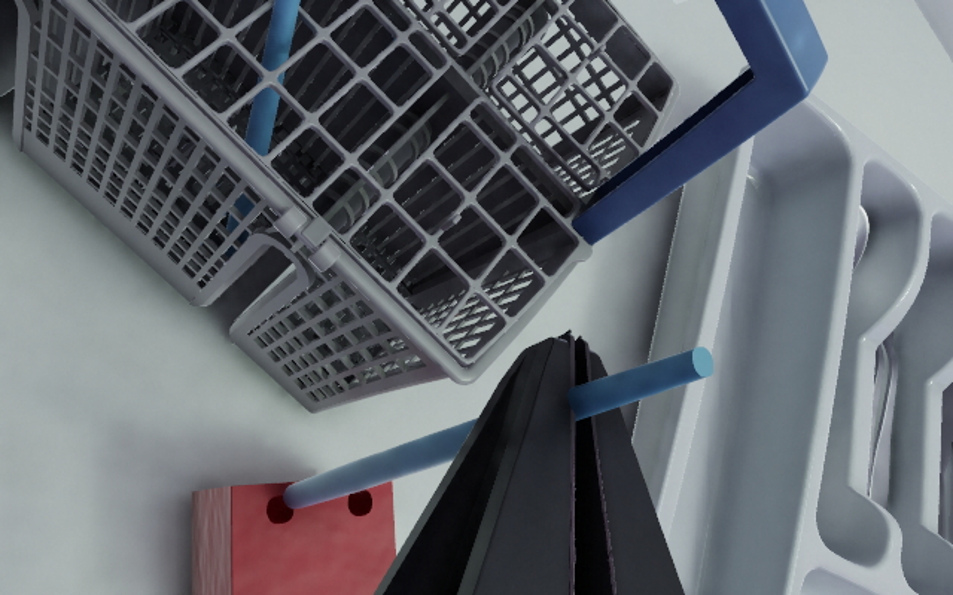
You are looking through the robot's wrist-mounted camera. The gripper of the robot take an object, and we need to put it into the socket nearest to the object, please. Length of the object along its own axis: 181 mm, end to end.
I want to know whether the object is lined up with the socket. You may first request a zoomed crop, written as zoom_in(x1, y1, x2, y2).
zoom_in(230, 410, 380, 560)
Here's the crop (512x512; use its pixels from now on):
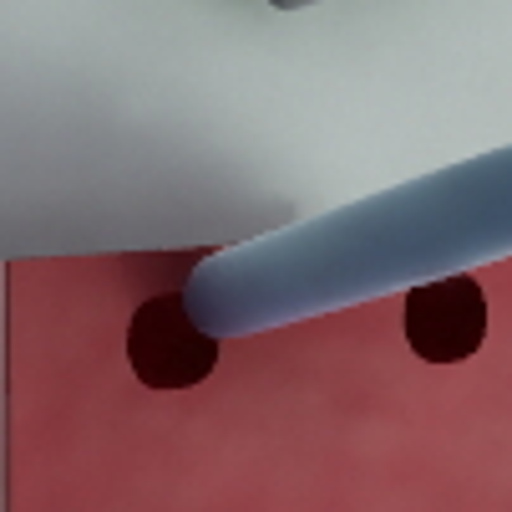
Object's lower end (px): (225, 296)
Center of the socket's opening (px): (173, 340)
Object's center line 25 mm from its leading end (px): (302, 270)
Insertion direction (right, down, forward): [-0.50, 0.23, 0.83]
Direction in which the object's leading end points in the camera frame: [-0.44, 0.30, 0.85]
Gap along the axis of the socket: 4.1 mm
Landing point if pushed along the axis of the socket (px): (210, 297)
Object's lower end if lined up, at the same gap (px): (187, 340)
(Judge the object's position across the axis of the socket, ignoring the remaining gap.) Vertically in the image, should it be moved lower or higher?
Lower
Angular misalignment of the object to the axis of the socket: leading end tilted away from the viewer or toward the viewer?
Away
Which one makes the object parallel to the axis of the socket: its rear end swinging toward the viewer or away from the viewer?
Away
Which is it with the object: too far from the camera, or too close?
Too far from the camera, 3.4 mm.
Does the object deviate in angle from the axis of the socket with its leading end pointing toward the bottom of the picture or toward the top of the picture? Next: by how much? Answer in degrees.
3° down
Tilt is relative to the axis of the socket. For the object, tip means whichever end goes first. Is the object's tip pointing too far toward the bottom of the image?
Yes
